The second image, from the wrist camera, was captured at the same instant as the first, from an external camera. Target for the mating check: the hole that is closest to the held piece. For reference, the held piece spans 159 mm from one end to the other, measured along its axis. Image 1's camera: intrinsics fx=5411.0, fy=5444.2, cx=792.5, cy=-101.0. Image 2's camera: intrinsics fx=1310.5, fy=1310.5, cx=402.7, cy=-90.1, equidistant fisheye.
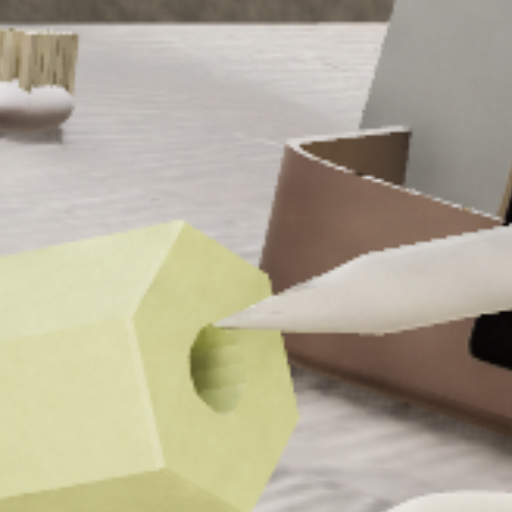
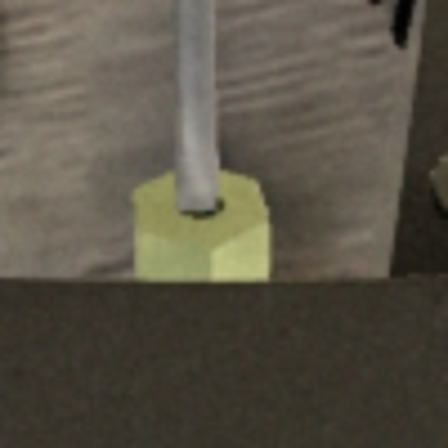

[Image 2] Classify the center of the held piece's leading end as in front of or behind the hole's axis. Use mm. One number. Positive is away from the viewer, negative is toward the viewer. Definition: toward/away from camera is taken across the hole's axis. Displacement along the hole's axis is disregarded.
-3.1

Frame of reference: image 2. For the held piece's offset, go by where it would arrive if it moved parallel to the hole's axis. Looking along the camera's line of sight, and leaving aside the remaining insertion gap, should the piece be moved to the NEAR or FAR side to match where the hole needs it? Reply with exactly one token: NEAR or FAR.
FAR

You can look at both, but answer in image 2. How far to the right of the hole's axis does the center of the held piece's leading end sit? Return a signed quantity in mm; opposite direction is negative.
-0.5
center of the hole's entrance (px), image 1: (217, 368)
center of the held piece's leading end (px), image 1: (232, 322)
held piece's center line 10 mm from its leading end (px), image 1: (349, 298)
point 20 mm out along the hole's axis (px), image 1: (453, 324)
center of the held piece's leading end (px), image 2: (197, 210)
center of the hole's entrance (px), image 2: (200, 205)
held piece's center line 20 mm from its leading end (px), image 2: (195, 95)
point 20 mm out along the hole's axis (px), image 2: (199, 91)
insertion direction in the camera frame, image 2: [-0.08, 0.91, 0.40]
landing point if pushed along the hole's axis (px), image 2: (197, 218)
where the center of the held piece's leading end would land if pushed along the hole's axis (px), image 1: (215, 325)
